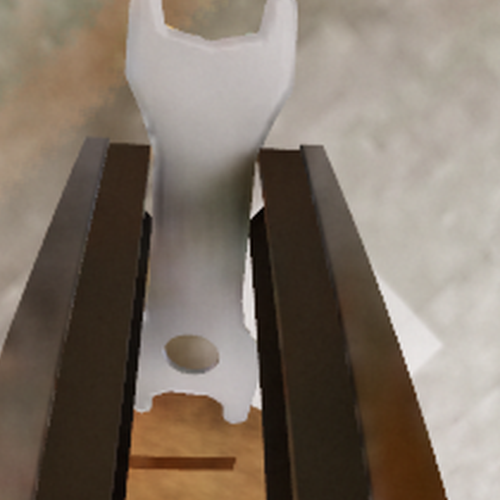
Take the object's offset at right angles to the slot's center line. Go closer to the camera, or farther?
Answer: Closer.
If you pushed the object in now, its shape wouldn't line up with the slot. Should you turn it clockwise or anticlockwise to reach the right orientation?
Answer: Turn it anticlockwise.
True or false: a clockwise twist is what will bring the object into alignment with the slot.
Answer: False
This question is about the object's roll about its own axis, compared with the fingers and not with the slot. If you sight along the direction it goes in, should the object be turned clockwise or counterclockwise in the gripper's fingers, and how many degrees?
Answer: Counterclockwise, 6 degrees
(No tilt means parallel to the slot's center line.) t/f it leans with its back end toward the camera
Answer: false
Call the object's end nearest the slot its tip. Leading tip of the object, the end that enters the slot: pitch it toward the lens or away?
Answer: Away
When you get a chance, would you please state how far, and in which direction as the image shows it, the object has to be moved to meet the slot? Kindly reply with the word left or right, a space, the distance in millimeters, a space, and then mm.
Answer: left 3.1 mm
